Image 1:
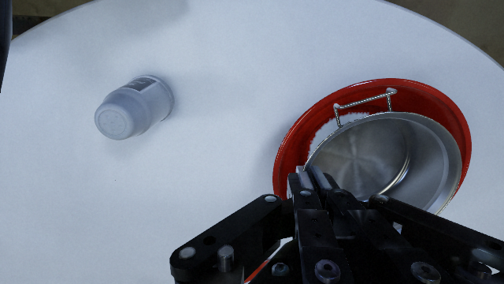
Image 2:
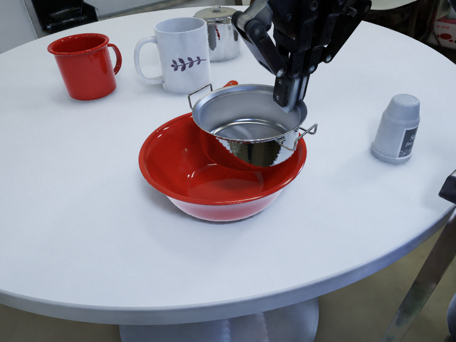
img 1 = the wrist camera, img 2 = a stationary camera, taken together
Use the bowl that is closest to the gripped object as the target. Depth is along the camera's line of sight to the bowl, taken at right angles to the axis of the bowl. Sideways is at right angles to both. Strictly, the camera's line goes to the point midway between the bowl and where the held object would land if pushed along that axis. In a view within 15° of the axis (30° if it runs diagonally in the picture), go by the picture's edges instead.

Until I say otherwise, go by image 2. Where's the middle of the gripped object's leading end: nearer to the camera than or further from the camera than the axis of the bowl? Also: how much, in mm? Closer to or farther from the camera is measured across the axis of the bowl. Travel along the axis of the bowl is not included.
9 mm nearer

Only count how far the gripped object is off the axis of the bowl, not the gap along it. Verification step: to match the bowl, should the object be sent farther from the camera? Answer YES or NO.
YES
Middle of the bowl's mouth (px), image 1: [369, 177]
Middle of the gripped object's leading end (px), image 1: [354, 158]
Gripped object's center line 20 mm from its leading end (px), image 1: [364, 171]
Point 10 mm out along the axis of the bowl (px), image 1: [374, 183]
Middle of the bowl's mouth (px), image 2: [222, 146]
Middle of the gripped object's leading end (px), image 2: [249, 145]
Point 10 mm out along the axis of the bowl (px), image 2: [221, 138]
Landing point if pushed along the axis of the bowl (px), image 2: [249, 150]
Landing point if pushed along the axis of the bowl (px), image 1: [351, 155]
